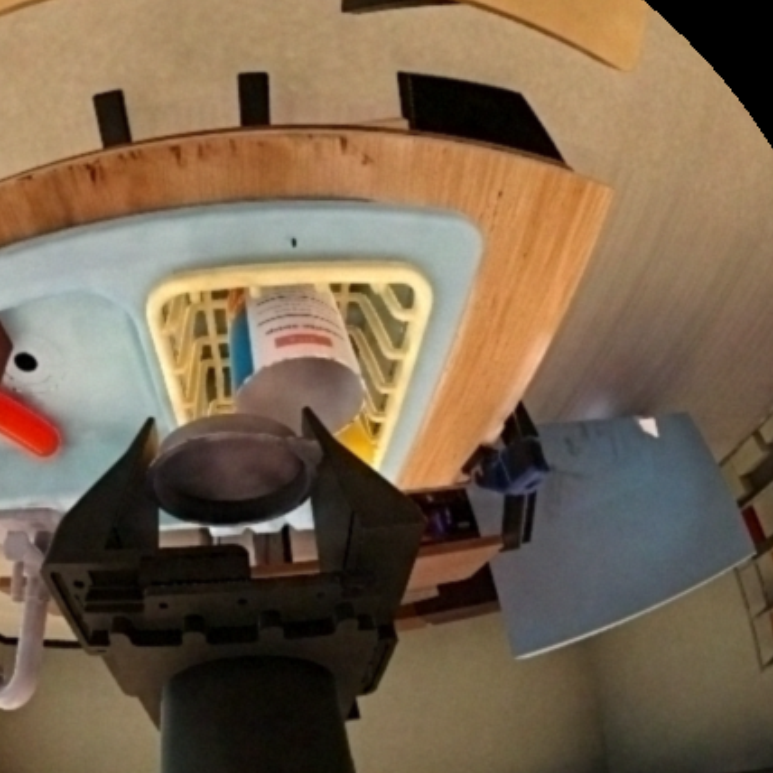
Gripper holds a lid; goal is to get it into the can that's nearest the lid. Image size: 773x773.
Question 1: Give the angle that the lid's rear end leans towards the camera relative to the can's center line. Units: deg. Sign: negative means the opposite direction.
0

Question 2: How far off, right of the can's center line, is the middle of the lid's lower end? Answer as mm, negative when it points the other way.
-32.3

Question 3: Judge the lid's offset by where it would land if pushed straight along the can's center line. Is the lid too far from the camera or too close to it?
Too close to the camera, by 8.6 mm.

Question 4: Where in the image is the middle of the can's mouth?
[300, 405]

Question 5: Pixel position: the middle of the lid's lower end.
[230, 462]

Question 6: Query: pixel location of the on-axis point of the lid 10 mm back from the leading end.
[231, 484]

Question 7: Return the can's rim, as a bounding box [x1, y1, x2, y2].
[235, 356, 364, 444]

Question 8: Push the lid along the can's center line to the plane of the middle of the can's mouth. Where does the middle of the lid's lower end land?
[227, 401]

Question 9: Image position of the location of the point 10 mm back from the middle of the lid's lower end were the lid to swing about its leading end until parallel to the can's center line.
[231, 484]
